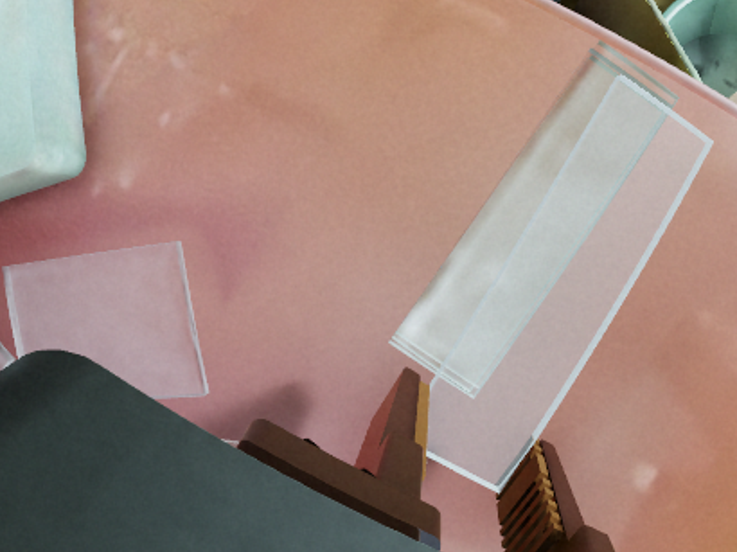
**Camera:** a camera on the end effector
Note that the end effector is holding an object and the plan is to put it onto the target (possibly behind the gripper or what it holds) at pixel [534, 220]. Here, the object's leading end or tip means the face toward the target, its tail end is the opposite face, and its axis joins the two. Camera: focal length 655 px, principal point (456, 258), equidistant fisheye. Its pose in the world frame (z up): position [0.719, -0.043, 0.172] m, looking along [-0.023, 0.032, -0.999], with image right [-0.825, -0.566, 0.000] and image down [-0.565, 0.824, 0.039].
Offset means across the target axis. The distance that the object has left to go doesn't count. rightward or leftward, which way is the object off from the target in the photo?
rightward
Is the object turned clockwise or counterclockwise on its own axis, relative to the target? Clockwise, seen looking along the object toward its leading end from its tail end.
counterclockwise
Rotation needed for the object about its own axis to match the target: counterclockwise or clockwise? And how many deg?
3.0 deg clockwise
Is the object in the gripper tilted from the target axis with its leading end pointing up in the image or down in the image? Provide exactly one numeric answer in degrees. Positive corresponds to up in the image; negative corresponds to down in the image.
2.8
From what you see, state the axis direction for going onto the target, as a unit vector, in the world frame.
[0.00, 0.00, -1.00]
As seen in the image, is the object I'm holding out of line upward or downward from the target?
downward
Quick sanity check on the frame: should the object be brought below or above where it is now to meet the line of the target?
Above
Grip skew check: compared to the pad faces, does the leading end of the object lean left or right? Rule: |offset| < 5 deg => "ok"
ok
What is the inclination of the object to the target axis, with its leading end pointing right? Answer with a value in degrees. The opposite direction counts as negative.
-6.2
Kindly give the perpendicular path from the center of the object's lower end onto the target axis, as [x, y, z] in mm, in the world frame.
[11.4, -10.2, 0.0]
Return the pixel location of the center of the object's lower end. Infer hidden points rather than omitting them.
(559, 286)
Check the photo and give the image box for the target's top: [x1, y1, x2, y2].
[386, 45, 674, 401]
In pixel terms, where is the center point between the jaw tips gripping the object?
(464, 434)
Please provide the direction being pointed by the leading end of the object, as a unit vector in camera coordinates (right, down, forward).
[-0.11, -0.09, 0.99]
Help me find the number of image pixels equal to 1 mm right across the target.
4.0
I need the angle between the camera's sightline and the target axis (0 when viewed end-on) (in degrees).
7.0
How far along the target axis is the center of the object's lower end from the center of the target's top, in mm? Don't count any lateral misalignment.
Hard to tell when looking along the axis: probably 8 to 25 mm. A look from the side would settle it.
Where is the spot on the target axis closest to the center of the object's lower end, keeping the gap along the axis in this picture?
(543, 219)
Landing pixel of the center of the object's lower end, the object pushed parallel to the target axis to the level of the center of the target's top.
(549, 281)
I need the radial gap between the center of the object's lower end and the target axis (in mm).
15.3
